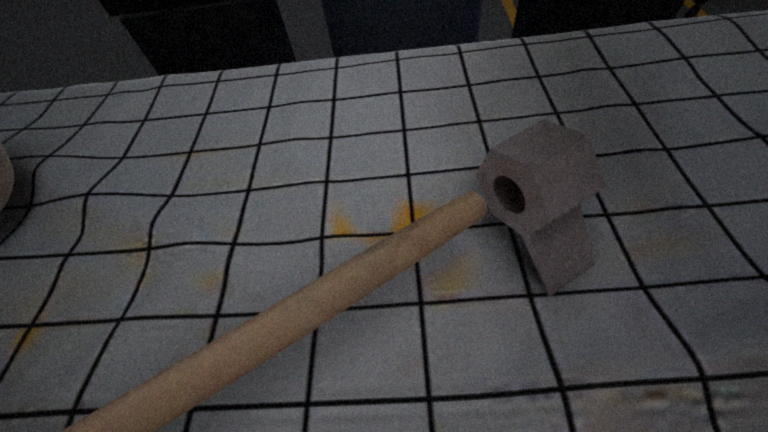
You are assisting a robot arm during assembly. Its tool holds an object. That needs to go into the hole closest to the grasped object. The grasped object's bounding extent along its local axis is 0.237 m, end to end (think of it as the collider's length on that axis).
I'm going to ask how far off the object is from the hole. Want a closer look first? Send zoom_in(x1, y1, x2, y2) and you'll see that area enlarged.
zoom_in(360, 130, 530, 300)
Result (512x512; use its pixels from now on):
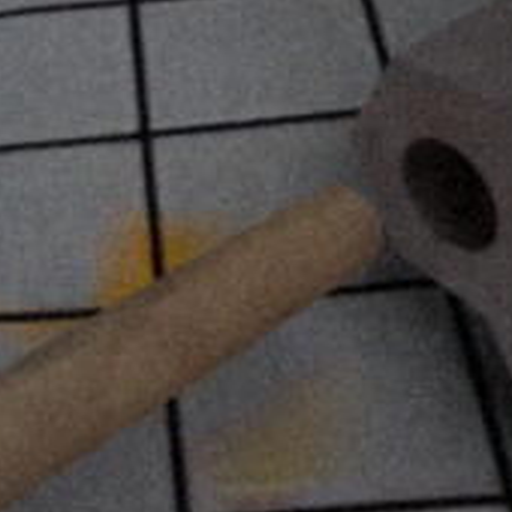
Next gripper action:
Shift the object 3.4 mm down in the image and 2.9 mm away from the camera. Then slide it straight in.
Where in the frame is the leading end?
x=357, y=218
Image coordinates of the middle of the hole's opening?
x=447, y=195
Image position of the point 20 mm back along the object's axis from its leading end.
x=232, y=294
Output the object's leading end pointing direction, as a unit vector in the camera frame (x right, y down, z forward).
[0.84, -0.48, 0.23]
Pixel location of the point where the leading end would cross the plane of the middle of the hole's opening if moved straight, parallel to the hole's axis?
x=444, y=168
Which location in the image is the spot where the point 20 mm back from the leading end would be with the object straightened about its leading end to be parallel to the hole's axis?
x=230, y=292
